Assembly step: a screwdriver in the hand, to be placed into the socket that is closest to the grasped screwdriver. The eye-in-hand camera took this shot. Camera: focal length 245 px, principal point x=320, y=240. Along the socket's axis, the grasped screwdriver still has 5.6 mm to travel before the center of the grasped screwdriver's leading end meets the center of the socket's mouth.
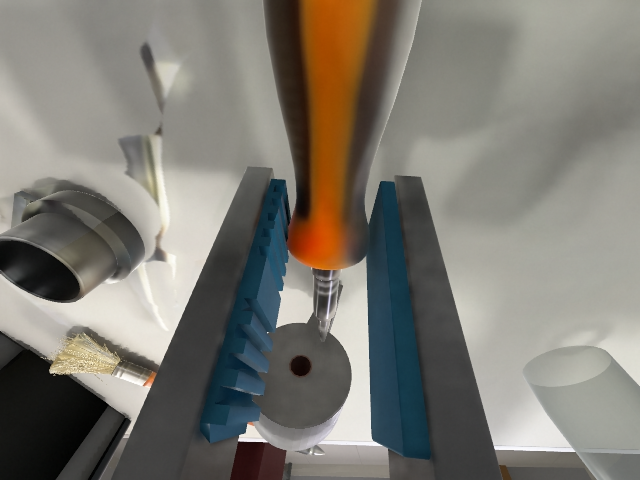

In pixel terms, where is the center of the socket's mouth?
x=300, y=365
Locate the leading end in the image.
x=322, y=340
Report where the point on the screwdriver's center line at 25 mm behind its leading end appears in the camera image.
x=325, y=294
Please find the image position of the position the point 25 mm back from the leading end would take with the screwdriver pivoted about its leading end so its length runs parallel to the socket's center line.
x=333, y=294
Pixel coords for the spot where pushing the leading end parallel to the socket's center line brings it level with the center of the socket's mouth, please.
x=320, y=348
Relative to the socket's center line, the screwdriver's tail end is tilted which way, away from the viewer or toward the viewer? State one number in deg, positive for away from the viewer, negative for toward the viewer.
-1.4
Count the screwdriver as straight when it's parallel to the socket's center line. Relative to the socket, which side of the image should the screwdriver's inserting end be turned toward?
Left
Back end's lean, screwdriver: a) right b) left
b
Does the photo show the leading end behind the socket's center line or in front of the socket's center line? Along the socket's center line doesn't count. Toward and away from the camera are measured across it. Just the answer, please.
behind
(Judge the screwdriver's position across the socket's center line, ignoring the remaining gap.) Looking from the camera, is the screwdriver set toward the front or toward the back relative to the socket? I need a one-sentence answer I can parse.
It is set toward the back.
